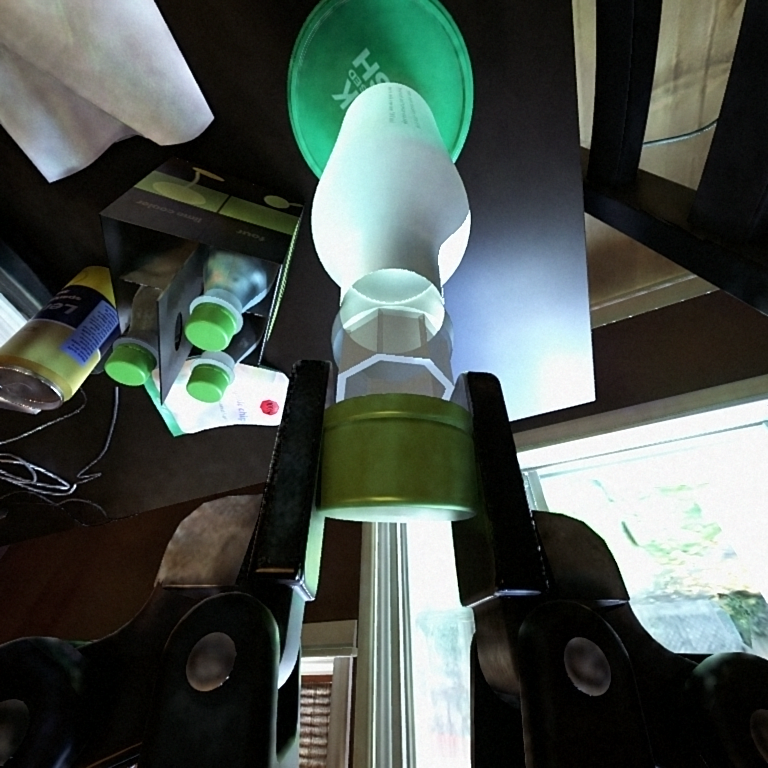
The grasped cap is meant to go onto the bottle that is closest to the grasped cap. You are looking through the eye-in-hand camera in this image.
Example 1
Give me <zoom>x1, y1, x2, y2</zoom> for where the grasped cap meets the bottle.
<zoom>250, 330, 490, 570</zoom>
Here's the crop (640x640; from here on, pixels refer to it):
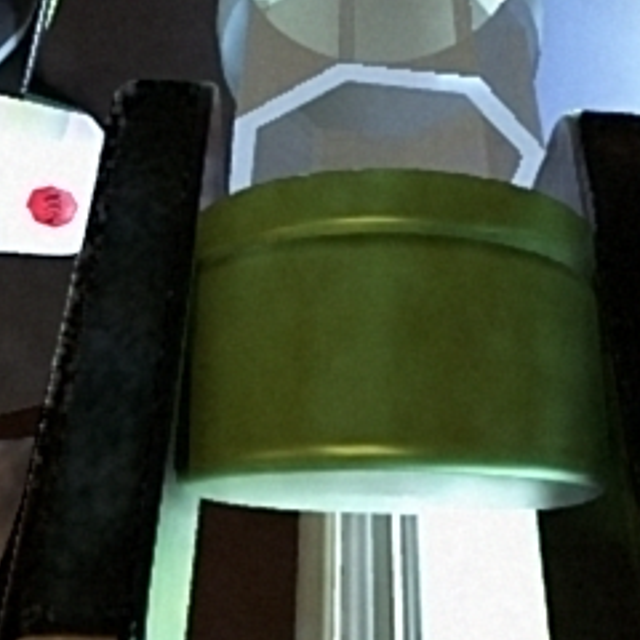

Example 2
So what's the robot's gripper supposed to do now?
Tilt the grasped cap's rear end 16° nearer to the camera, pivoting on its leading end. Shift the grasped cap 2.8 mm nearer to the camera. Then guide it straight on.
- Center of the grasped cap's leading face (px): (388, 248)
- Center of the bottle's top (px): (382, 178)
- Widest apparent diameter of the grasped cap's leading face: 406 px
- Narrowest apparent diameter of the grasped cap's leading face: 138 px
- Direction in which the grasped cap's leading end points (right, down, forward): [0.02, -0.90, 0.43]
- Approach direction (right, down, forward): [0.00, -0.75, 0.66]
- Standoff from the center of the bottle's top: 3.9 mm
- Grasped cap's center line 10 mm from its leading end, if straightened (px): (391, 381)
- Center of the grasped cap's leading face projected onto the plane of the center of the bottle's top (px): (387, 203)
